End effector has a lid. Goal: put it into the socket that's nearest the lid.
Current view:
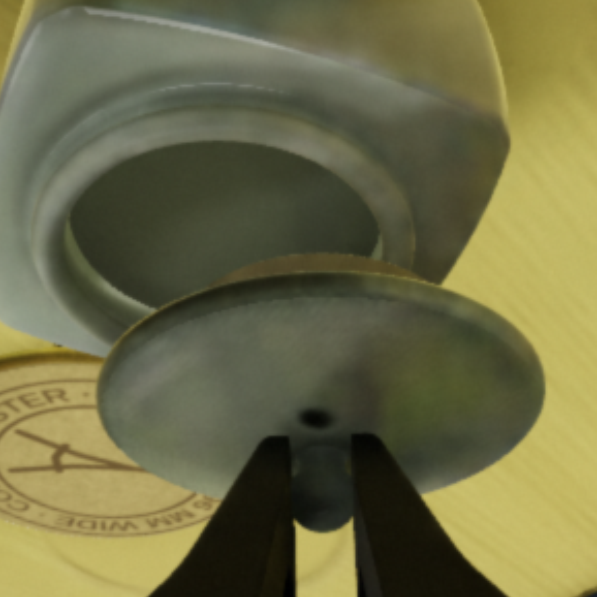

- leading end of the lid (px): (317, 335)
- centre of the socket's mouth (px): (225, 268)
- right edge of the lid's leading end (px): (455, 335)
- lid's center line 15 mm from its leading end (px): (320, 437)
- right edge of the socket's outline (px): (387, 268)
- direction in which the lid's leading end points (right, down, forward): [-0.01, -0.80, 0.60]
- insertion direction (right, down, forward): [-0.01, -0.75, 0.67]
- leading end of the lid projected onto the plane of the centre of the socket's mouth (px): (316, 319)
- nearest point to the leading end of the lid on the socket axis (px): (224, 284)
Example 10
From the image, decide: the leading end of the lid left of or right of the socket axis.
right
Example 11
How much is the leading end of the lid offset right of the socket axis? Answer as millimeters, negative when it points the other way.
12
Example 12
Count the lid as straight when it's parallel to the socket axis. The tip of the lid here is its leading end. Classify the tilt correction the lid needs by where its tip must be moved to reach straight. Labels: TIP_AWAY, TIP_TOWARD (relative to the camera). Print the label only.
TIP_AWAY
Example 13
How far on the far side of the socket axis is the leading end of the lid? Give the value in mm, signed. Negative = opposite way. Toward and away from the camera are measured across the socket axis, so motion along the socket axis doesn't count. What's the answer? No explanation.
10
